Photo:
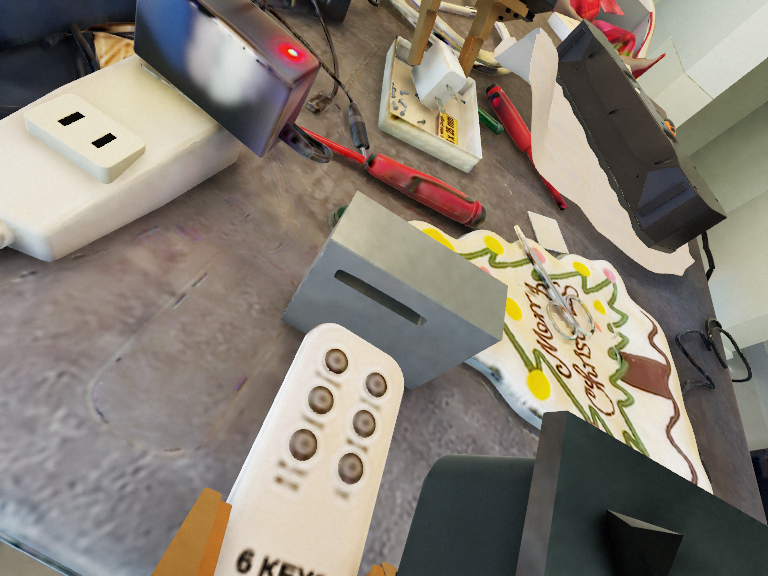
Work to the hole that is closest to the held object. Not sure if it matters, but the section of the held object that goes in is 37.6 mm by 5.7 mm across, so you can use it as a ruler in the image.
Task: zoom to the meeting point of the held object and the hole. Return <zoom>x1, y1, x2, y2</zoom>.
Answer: <zoom>140, 136, 580, 576</zoom>
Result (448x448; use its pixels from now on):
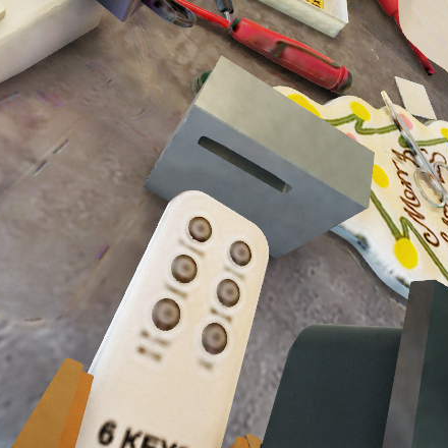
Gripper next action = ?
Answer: Turn the held object 7 degrees anticlockwise, as seen from its back end. Then push it straight in.
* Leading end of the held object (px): (227,210)
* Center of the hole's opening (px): (246,165)
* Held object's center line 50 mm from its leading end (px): (169,372)
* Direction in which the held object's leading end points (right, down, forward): [0.26, -0.73, 0.63]
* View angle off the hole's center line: 52 degrees
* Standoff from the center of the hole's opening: 20.5 mm
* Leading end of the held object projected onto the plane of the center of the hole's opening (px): (245,164)
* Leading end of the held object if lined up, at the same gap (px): (228,211)
